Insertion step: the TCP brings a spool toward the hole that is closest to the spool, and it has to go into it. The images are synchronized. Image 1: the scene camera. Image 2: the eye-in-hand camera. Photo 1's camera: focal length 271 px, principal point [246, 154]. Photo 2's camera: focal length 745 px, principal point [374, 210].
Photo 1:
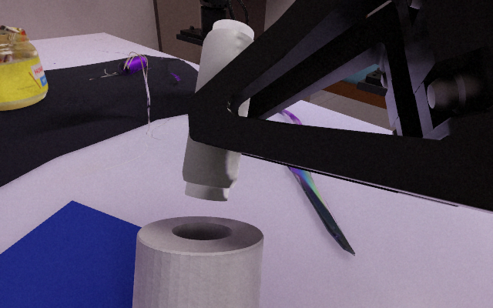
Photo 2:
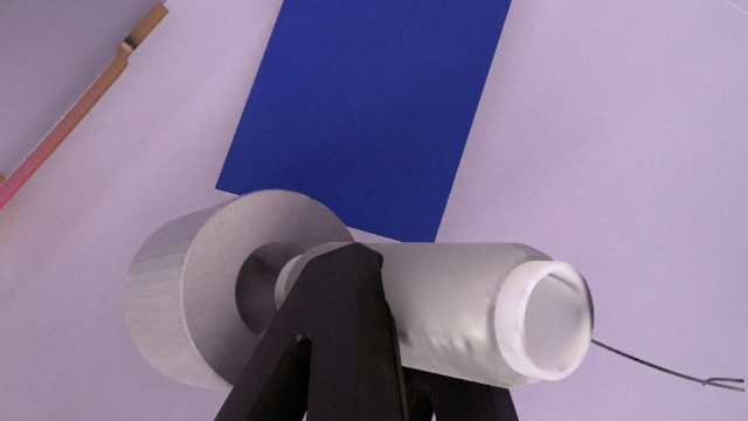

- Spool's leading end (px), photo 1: [206, 197]
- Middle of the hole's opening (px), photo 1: [202, 230]
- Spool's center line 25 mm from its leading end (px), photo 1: [218, 123]
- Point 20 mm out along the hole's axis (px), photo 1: [206, 171]
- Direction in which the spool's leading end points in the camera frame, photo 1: [-0.16, 0.99, -0.05]
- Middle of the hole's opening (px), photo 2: [282, 292]
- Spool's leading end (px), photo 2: [308, 292]
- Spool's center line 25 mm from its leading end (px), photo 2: [391, 301]
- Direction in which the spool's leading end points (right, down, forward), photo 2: [-0.59, 0.03, 0.81]
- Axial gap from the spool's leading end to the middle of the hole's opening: 11.3 mm
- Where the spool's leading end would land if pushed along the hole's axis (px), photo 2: [280, 294]
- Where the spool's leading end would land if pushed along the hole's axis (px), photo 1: [204, 230]

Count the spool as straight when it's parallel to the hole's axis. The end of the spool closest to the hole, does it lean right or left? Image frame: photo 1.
It leans left.

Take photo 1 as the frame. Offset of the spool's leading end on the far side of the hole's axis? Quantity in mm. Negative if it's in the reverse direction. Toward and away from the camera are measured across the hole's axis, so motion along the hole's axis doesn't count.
-0.4

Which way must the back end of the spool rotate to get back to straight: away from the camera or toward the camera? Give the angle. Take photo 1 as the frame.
Toward the camera, 2°

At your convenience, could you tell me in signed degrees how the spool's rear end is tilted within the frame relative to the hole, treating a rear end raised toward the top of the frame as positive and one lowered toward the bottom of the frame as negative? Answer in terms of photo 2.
-5°
